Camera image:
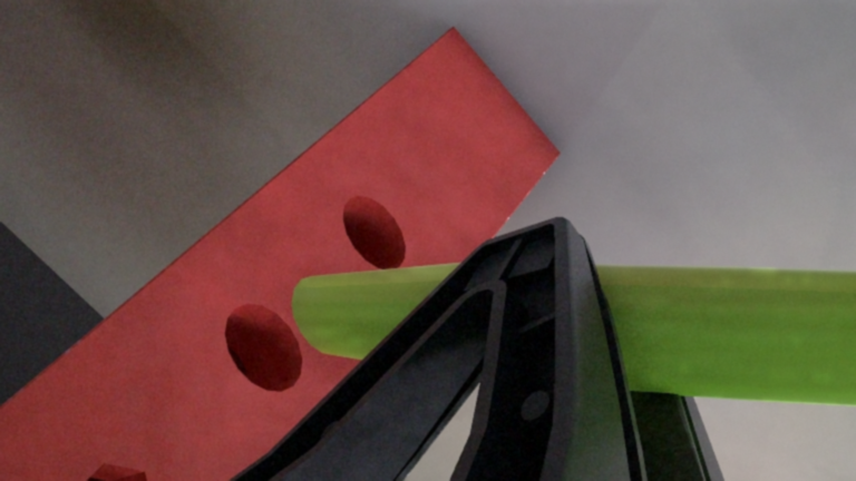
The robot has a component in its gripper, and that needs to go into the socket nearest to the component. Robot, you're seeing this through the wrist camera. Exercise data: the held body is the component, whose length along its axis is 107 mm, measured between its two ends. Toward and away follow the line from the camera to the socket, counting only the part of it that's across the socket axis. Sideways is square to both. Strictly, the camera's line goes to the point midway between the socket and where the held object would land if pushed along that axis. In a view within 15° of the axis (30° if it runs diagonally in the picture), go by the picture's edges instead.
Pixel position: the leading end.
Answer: (314, 315)
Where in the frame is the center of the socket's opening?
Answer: (264, 347)
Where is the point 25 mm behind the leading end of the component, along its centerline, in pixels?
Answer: (388, 318)
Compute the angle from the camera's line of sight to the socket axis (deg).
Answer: 23
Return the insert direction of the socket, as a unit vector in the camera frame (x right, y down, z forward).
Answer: [-0.53, 0.31, 0.79]
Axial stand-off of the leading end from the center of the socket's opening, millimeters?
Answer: 26.4 mm
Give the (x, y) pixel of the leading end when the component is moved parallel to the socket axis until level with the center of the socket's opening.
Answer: (264, 343)
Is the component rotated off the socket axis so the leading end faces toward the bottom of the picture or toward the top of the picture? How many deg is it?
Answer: 15° up
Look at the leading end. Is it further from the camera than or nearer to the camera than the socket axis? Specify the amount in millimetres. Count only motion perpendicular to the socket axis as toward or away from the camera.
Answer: 0.3 mm further
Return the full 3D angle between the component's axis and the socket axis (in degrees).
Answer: 15
